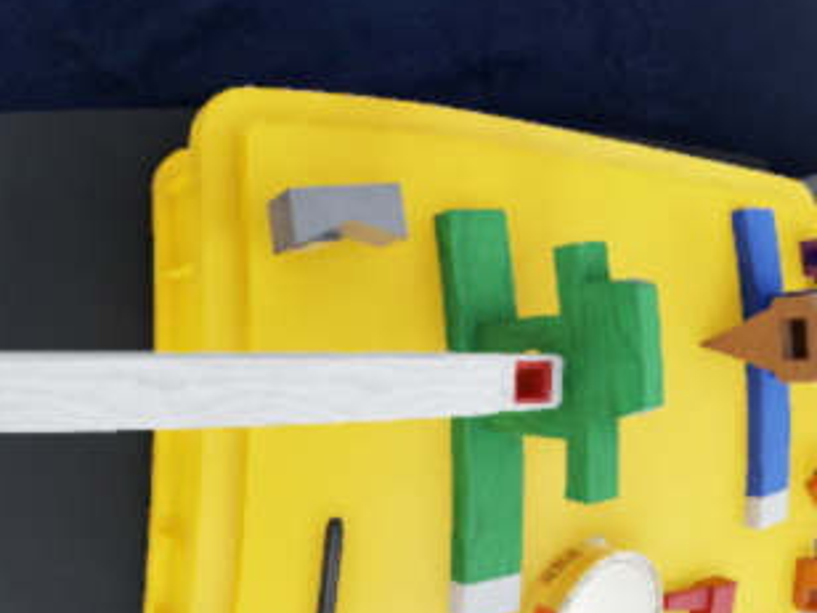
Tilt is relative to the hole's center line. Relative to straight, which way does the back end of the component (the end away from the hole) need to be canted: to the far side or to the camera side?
Far side

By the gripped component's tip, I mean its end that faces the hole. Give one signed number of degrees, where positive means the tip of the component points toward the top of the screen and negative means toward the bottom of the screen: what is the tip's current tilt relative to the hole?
-4
